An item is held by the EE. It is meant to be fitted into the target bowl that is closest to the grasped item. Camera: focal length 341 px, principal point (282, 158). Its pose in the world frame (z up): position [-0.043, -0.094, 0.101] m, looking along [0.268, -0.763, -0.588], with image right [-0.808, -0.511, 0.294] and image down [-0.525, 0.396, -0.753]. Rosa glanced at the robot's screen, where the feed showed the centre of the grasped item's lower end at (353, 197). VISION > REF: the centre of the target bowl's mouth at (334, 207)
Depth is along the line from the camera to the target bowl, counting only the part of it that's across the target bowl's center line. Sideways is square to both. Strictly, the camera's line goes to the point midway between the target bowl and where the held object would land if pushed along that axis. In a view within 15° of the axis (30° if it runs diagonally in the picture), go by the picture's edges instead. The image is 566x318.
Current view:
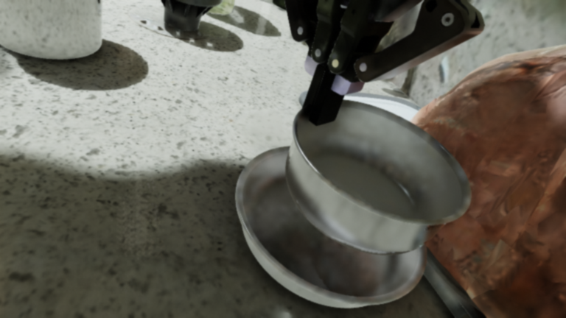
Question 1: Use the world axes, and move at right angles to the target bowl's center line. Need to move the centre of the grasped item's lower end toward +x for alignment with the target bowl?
Yes
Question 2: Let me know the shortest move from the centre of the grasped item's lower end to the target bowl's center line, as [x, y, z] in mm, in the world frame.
[7.0, 10.6, 0.0]
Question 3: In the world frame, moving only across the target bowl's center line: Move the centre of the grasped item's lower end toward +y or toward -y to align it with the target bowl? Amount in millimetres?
10.6 mm +y
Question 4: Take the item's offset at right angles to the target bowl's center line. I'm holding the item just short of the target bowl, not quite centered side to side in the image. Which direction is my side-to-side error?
Rightward.
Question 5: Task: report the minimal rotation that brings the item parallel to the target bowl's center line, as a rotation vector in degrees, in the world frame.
[2, -1, 0]
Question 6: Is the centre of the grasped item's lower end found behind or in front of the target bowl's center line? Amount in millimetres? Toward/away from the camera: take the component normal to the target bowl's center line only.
10.1 mm behind
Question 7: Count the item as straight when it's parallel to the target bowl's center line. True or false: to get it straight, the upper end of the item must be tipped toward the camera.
False
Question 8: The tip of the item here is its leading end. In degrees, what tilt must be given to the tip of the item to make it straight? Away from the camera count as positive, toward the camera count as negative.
-2°
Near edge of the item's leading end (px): (329, 240)
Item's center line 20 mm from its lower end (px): (366, 176)
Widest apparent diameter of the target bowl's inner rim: 197 px
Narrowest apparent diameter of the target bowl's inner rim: 126 px
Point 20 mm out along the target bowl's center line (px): (346, 186)
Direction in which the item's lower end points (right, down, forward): [-0.27, 0.75, 0.61]
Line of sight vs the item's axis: 52°
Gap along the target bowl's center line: 8.4 mm
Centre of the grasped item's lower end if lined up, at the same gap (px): (339, 199)
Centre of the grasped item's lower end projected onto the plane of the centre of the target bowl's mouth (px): (348, 205)
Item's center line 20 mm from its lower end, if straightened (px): (366, 175)
